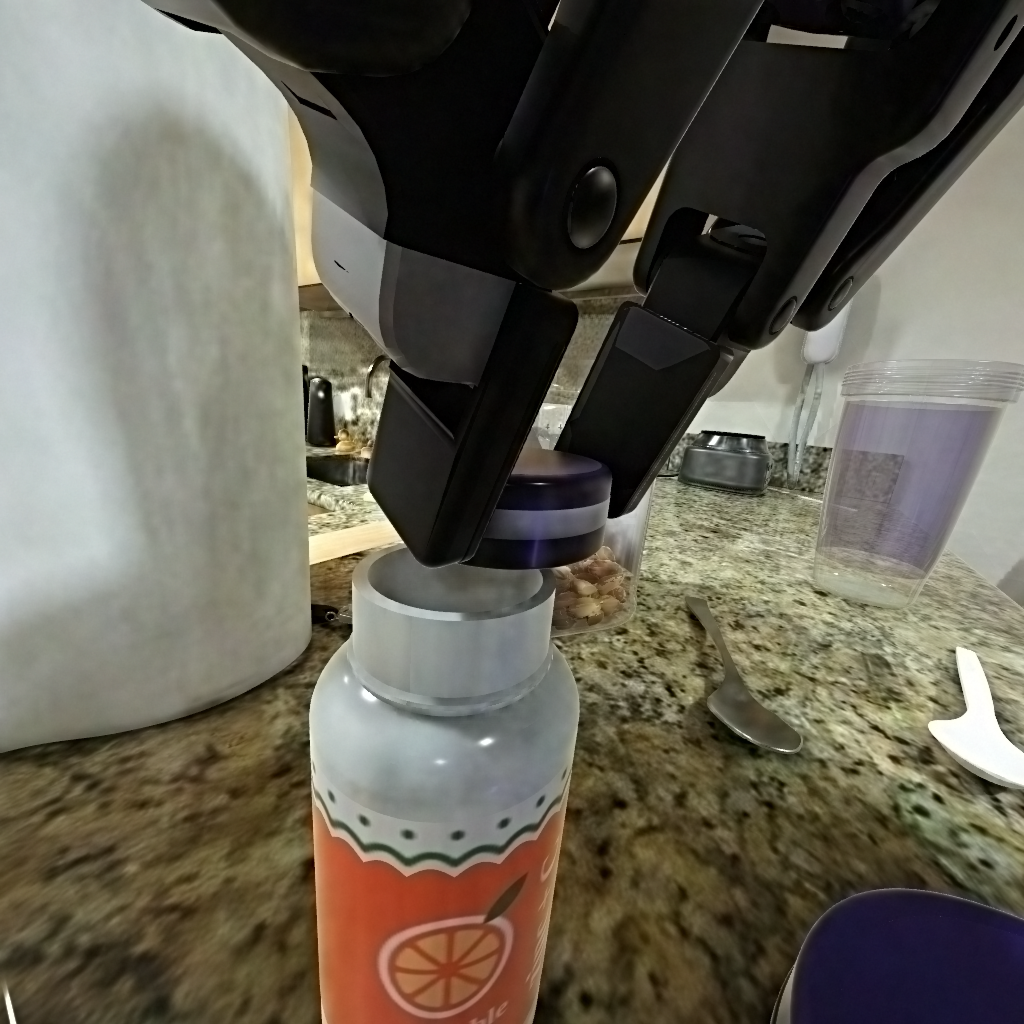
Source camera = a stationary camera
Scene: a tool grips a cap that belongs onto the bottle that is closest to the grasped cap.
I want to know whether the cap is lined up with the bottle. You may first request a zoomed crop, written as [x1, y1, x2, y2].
[240, 330, 660, 750]
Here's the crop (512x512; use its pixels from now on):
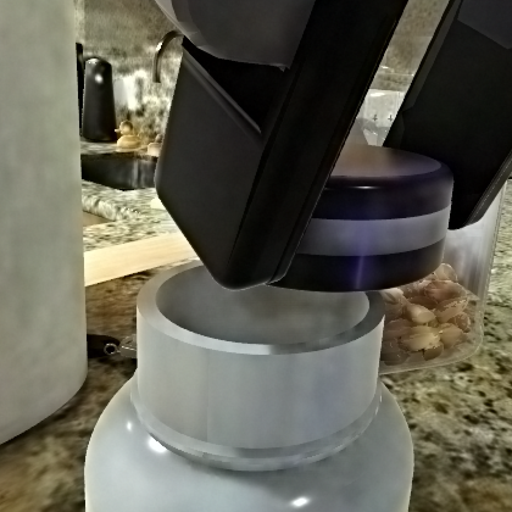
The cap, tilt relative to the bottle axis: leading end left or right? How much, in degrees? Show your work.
Leading end at (318, 244)
10 mm back along its center line: (322, 183)
If it were straight, that would be at (323, 183)
The difference has a component of 1.0 px left
At about 6.33 px/mm, that's 1.0 / 6.33 = 0.2 mm
Its rear end leans asin(0.2 / 10) = 1° that way, so its leading end points right
So: right, 1°
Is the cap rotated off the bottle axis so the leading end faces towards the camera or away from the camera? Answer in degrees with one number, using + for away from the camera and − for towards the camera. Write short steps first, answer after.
Leading end at (318, 244)
10 mm back along its center line: (322, 183)
If it were straight, that would be at (323, 183)
The difference has a component of 0.3 px towards the camera
At about 1.16 px/mm, that's 0.3 / 1.16 = 0.3 mm
Its rear end leans asin(0.3 / 10) = 2° that way, so its leading end points away from the camera
So: 2
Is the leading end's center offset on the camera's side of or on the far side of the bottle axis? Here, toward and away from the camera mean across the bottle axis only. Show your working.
Leading end at (318, 244), bottle at (265, 293)
Gap along the axis ≈ 5.7 mm
Pushed straight on, it lands at (316, 277)
Its miss has a component of 19.7 px away from the camera
Scale that way ≈ 2.37 px/mm
Offset = 19.7 / 2.37 = 8.3 mm
So: far side
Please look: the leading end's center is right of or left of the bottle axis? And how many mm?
right, 7.7 mm
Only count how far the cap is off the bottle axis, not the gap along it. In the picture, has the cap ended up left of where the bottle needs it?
No
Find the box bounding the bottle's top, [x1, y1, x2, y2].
[137, 255, 384, 354]
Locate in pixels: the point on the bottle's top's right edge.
(385, 300)
